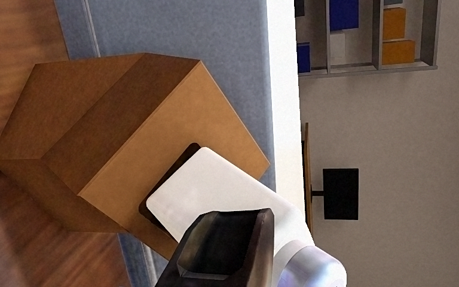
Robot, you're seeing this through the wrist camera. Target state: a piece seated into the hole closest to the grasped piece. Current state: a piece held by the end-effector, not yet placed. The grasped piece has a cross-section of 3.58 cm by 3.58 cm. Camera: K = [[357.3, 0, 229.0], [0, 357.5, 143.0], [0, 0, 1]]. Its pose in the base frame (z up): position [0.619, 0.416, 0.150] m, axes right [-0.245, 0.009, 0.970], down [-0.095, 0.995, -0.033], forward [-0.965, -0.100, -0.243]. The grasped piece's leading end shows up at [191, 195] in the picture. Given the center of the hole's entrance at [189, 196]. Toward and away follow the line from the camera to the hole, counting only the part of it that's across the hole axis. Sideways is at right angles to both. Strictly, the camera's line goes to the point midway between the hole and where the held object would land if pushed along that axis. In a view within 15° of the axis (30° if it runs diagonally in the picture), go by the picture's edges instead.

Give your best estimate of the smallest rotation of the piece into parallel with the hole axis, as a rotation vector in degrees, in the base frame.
[3, -1, -1]

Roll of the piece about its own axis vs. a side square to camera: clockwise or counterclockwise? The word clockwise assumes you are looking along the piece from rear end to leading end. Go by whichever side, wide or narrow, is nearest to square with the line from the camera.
Clockwise

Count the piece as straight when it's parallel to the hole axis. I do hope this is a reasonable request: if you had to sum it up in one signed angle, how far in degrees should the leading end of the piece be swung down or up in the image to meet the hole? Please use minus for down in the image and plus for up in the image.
-3°

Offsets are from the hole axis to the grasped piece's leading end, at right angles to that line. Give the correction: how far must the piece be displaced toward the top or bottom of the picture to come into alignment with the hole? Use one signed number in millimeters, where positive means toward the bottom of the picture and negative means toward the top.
+0.8 mm

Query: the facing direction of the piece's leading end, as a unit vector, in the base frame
[-0.51, -0.37, -0.78]

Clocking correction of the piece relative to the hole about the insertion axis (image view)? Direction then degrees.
CCW 6 deg

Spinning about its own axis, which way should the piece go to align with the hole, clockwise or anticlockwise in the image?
It should go anticlockwise.

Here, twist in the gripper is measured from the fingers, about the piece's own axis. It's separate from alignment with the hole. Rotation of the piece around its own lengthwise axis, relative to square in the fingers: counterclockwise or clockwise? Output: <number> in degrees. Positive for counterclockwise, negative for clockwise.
-4
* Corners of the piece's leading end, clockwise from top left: [141, 200], [202, 143], [232, 192], [181, 245]
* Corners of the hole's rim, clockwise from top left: [194, 139], [234, 186], [185, 250], [134, 209]
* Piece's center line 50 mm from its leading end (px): [271, 253]
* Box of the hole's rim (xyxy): [134, 139, 234, 250]
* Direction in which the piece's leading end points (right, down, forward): [-0.63, -0.30, 0.72]
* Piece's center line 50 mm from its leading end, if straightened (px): [274, 246]
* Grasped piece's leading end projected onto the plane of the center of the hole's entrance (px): [190, 195]
